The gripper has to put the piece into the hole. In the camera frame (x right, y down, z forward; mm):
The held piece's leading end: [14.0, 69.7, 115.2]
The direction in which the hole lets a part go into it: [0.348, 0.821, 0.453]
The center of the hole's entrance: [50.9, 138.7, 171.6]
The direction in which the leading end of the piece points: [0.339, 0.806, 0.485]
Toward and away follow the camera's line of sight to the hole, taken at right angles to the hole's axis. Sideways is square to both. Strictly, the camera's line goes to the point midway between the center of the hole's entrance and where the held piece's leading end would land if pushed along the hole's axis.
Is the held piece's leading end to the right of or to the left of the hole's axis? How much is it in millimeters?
left, 9.1 mm

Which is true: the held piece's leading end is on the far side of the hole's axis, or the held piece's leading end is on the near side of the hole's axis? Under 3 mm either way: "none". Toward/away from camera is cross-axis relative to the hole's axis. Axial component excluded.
near side

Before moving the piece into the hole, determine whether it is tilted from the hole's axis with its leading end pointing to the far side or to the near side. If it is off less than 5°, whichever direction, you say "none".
none
